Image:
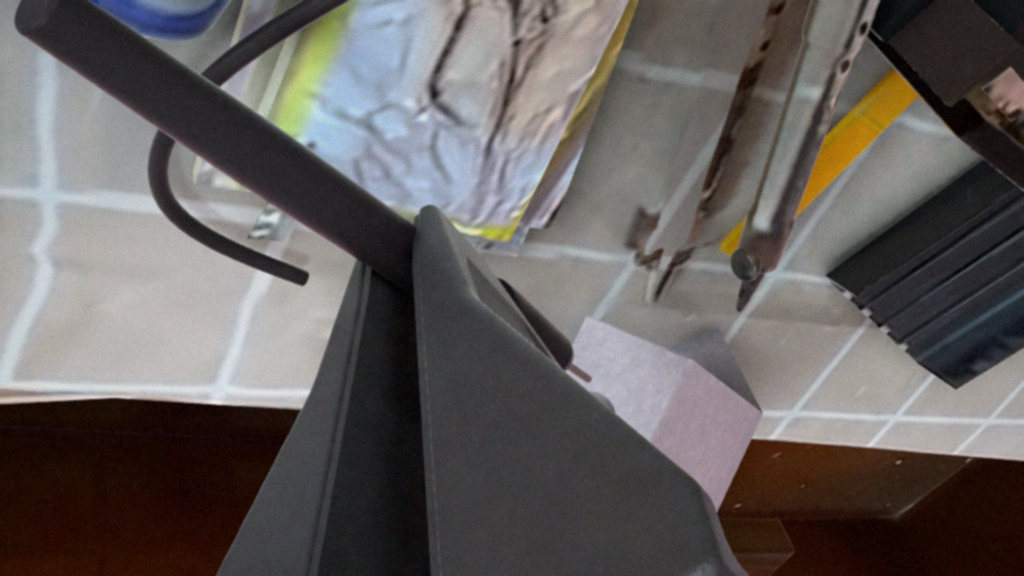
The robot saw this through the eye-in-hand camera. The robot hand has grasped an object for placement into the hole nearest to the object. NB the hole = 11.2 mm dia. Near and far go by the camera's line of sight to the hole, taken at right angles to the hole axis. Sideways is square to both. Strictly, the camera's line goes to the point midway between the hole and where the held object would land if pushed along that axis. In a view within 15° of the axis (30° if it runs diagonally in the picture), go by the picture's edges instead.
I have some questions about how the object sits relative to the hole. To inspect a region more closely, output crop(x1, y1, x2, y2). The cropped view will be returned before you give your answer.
crop(570, 290, 810, 530)
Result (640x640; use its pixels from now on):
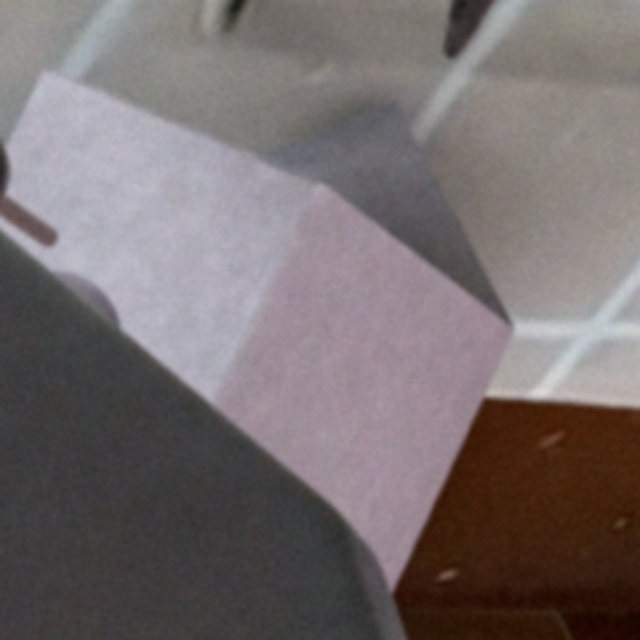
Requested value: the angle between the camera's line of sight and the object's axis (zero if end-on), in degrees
32 degrees
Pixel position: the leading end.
[58, 243]
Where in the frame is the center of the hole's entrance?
[50, 347]
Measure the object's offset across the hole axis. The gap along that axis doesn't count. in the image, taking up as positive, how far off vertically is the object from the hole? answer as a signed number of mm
+7 mm
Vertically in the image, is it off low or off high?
High
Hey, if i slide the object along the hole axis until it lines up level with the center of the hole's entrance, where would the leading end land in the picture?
[162, 302]
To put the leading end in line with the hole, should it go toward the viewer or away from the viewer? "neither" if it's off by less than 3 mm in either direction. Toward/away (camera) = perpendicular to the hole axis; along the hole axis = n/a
Away
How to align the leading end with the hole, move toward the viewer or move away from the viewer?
Away
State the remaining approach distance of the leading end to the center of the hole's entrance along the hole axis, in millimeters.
18 mm
